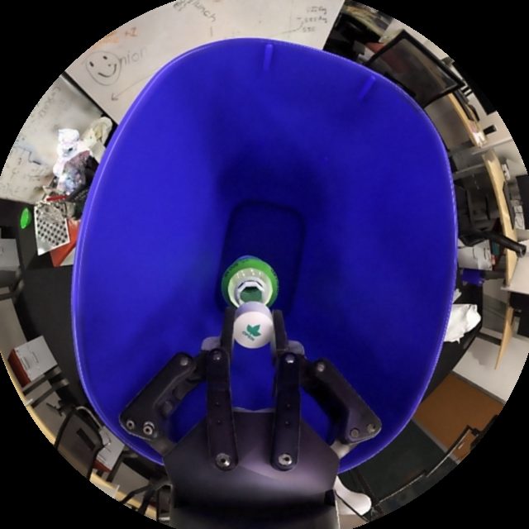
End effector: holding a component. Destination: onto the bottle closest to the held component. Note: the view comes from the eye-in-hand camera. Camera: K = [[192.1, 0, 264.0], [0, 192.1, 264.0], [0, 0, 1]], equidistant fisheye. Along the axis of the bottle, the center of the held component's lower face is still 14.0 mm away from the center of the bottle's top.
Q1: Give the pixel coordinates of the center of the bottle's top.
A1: (251, 298)
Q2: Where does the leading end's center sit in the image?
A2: (252, 318)
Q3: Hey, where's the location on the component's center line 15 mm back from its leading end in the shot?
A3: (253, 327)
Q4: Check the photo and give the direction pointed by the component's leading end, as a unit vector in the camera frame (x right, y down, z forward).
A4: [-0.07, -0.15, 0.99]
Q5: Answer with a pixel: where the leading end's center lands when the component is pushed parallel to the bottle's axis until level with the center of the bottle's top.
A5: (252, 313)
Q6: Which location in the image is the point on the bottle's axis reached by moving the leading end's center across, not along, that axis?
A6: (251, 302)
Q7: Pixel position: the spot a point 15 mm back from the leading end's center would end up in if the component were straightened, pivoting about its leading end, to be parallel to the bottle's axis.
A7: (253, 325)
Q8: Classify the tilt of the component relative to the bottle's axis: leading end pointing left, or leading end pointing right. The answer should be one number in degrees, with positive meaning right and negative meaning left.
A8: 2
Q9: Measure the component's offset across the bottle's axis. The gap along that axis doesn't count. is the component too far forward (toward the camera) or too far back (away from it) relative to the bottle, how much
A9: too far back, 14 mm
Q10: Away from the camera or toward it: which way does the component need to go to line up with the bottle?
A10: toward
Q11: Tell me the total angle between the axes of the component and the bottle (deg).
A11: 5
